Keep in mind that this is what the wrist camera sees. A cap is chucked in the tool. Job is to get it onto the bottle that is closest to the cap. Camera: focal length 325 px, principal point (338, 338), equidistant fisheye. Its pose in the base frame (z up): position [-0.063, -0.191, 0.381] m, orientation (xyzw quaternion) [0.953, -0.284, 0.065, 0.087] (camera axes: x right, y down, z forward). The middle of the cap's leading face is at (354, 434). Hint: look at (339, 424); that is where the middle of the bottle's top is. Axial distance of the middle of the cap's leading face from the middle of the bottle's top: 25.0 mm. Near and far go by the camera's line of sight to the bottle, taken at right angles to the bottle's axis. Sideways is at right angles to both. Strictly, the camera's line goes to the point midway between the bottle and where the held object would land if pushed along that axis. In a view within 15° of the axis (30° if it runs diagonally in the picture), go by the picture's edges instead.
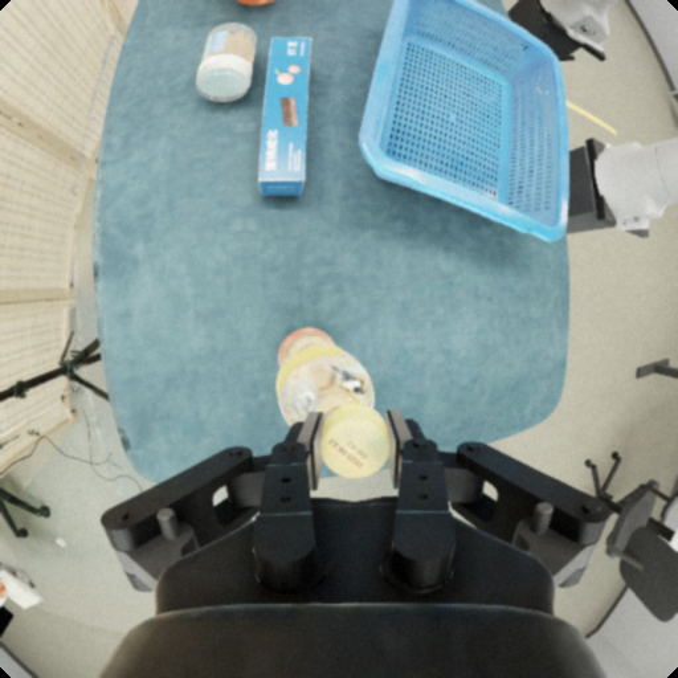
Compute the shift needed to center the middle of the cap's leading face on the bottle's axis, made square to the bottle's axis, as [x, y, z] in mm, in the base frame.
[-5.4, -2.6, 0.0]

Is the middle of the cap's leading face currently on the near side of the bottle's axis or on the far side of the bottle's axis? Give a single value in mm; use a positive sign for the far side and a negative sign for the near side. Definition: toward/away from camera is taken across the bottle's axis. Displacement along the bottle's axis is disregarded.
-3

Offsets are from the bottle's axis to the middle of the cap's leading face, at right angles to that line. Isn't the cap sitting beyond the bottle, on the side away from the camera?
No

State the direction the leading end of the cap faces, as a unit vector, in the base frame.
[0.19, -0.10, -0.98]

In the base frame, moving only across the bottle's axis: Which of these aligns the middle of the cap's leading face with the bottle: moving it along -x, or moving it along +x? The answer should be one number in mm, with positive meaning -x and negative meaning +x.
+5

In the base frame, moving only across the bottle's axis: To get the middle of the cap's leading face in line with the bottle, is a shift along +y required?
no

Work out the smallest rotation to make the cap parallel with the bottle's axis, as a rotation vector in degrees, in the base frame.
[6, 11, 0]

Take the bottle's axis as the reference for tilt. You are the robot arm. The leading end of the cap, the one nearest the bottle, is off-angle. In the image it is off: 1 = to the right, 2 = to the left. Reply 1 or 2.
1

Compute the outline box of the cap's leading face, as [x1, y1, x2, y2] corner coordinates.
[322, 403, 387, 462]

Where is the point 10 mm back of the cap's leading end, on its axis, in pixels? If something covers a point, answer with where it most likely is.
(354, 443)

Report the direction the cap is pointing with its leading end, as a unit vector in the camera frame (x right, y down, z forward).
[0.04, -0.15, 0.99]

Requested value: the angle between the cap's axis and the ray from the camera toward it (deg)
25

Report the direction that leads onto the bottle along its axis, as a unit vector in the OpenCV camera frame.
[-0.17, -0.13, 0.98]

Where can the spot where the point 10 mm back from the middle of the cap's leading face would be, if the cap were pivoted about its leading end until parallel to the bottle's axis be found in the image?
(359, 443)

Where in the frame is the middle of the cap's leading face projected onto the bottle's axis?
(348, 444)

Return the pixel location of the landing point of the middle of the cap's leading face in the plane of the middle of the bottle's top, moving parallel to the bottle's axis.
(344, 415)
